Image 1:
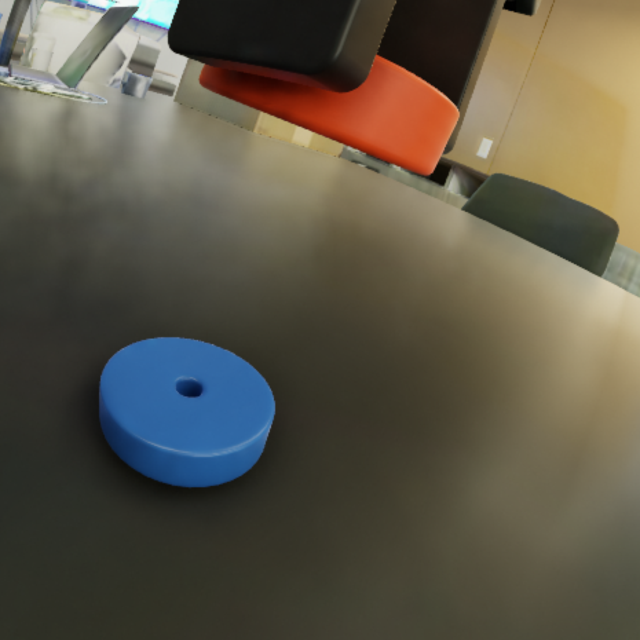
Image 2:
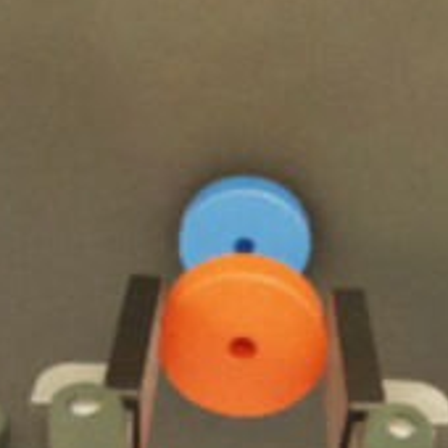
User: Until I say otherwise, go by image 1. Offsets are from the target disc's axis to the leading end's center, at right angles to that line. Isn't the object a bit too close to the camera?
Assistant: Yes
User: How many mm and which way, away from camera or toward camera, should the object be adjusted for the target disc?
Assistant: 5.4 mm away from the camera.
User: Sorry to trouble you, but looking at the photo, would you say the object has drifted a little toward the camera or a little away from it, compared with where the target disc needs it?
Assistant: toward
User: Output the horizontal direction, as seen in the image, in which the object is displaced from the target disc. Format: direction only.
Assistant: right
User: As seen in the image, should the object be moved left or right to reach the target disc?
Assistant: Left
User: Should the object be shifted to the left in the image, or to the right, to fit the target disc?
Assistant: It should be shifted to the left.
